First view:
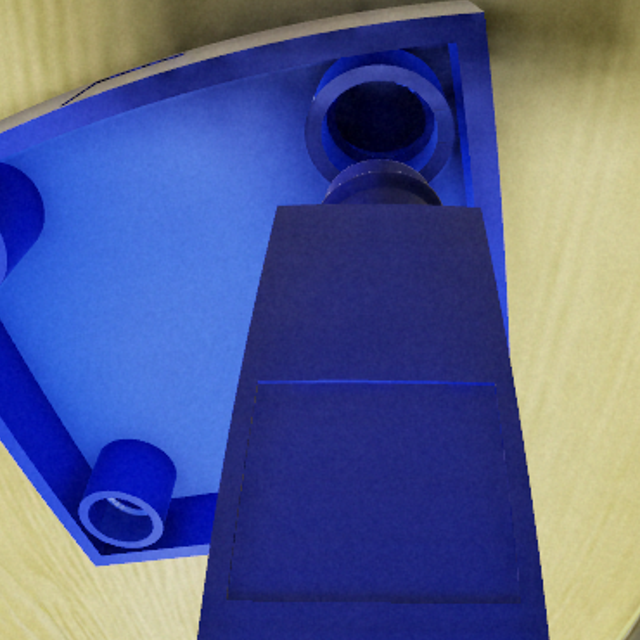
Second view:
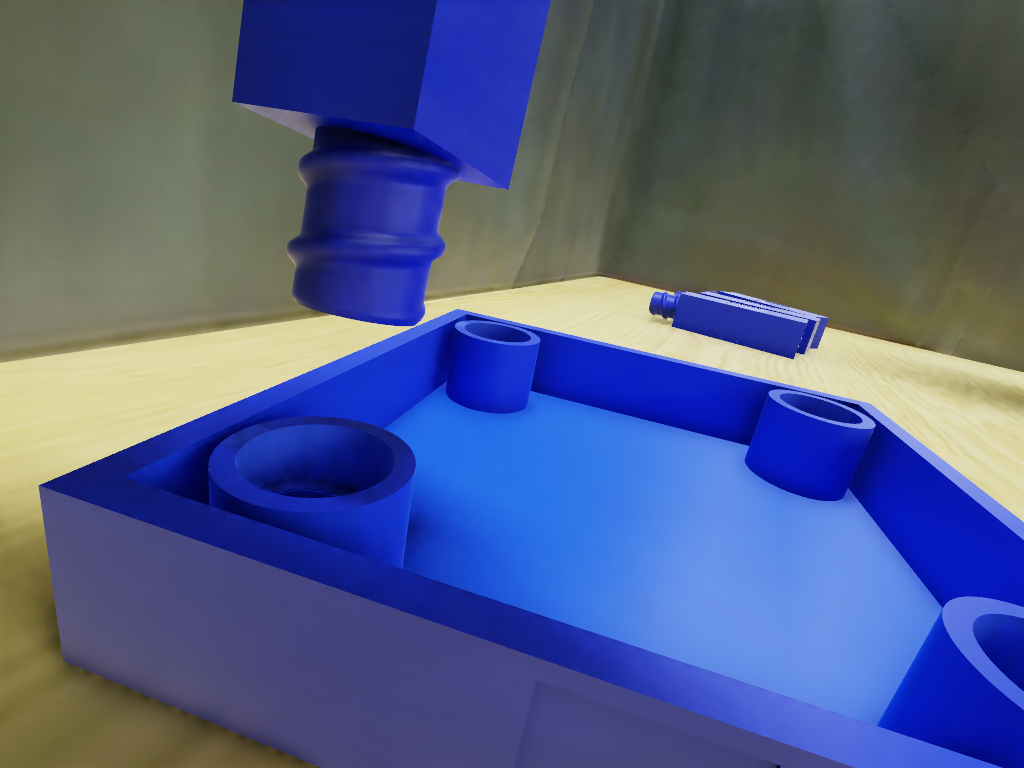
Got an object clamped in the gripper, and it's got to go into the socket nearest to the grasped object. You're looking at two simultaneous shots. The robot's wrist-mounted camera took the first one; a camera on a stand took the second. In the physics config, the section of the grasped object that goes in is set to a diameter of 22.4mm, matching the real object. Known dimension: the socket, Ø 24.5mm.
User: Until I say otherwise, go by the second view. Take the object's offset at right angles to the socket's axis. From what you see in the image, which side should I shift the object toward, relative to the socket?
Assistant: The left
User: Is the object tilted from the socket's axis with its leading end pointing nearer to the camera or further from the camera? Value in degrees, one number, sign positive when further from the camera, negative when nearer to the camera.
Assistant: -6
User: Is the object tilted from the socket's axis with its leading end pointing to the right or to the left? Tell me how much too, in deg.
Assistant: 5 degrees left
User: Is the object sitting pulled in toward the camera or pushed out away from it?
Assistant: Pushed out away from the camera, 5.4 mm.
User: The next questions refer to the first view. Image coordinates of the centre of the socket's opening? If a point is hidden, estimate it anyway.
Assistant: [379, 134]
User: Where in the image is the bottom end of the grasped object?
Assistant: [378, 204]
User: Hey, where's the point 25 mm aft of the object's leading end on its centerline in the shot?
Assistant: [377, 282]
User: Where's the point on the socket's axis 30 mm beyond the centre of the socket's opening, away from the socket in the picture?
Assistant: [379, 181]
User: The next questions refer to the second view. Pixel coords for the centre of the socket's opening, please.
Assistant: [319, 456]
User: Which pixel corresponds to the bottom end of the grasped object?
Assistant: [358, 311]
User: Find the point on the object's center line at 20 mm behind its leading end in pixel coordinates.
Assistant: [380, 184]
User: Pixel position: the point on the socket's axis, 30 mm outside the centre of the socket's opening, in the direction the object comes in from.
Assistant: [330, 275]
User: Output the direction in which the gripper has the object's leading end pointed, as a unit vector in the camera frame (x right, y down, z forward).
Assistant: [-0.23, 0.95, 0.20]
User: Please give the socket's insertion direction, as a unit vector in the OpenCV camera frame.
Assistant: [-0.17, 0.93, 0.32]
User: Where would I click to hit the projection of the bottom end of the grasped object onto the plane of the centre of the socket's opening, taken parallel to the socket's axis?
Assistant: [348, 442]
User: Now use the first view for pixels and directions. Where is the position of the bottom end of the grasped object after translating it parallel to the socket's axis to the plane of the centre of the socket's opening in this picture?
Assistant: [379, 163]
